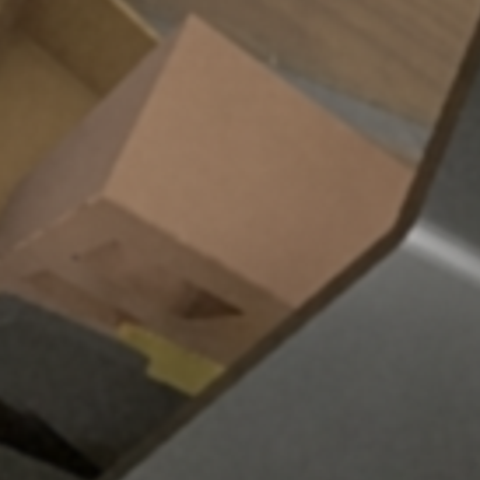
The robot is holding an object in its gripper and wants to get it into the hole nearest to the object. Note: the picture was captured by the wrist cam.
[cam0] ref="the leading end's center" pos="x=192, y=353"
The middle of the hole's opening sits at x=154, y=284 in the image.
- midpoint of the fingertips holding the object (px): x=166, y=393
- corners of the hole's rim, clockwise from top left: x=70, y=257, x=115, y=239, x=247, y=314, x=184, y=320
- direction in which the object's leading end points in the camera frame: [0.42, -0.91, 0.03]
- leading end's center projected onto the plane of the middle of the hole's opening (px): x=216, y=298
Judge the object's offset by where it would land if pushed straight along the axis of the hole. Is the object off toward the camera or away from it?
toward
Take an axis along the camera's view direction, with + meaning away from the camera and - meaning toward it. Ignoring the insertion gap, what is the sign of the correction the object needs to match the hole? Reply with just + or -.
+
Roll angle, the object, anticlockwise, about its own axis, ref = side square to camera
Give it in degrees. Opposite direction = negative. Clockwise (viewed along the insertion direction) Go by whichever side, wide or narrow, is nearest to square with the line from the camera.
-11
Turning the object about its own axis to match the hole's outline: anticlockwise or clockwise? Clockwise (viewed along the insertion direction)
clockwise
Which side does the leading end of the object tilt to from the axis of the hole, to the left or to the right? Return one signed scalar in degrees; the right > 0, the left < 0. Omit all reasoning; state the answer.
1
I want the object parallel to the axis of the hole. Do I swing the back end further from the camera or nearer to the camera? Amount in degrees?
nearer, 11 degrees
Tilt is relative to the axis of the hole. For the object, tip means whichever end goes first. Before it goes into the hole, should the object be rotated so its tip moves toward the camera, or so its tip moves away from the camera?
It should be rotated so its tip moves away from the camera.
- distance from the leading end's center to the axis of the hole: 18 mm
